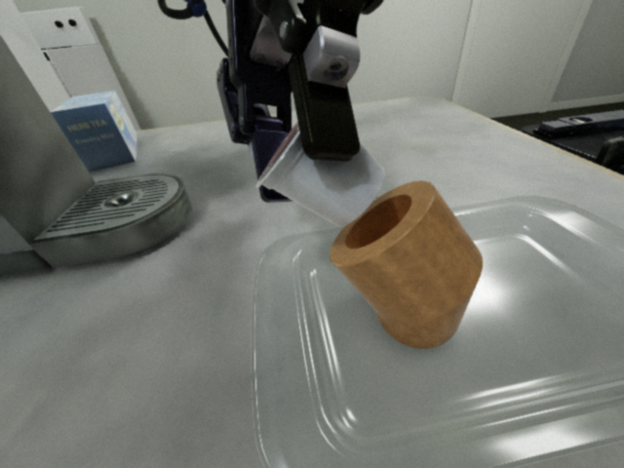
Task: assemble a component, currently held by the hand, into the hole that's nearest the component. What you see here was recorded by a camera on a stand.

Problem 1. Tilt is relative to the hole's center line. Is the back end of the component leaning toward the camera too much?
Yes
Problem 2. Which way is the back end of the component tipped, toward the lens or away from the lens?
Toward the lens
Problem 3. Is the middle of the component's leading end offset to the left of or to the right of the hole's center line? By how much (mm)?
right, 0.5 mm
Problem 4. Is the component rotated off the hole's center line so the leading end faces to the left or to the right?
right
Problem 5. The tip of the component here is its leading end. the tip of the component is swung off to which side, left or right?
right
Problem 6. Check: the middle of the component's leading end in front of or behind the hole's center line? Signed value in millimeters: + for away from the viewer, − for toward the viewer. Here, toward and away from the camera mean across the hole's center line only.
-2.1
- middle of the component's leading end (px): (357, 196)
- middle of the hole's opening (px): (376, 220)
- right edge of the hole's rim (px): (409, 195)
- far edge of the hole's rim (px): (368, 211)
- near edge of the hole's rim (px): (386, 233)
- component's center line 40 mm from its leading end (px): (293, 145)
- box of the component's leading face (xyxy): [334, 166, 385, 227]
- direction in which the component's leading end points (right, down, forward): [0.78, 0.53, 0.32]
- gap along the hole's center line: 17.1 mm
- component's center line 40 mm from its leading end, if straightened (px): (305, 131)
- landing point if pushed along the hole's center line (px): (378, 221)
